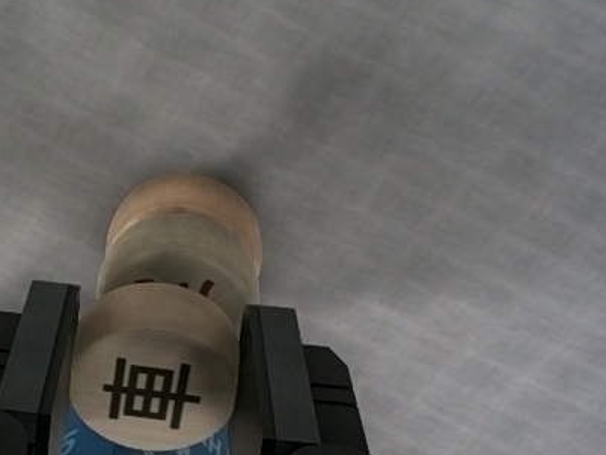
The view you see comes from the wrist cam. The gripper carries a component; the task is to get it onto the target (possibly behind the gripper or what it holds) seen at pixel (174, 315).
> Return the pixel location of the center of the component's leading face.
(156,343)
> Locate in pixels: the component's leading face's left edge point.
(73,333)
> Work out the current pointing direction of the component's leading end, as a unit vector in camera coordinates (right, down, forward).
[0.07, -0.58, 0.81]
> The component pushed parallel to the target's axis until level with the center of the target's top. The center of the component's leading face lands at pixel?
(161,311)
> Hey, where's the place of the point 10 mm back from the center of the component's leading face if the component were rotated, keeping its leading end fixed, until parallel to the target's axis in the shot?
(149,389)
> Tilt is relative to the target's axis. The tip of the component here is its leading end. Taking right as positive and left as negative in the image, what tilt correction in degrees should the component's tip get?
2.5°
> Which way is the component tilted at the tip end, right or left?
Left
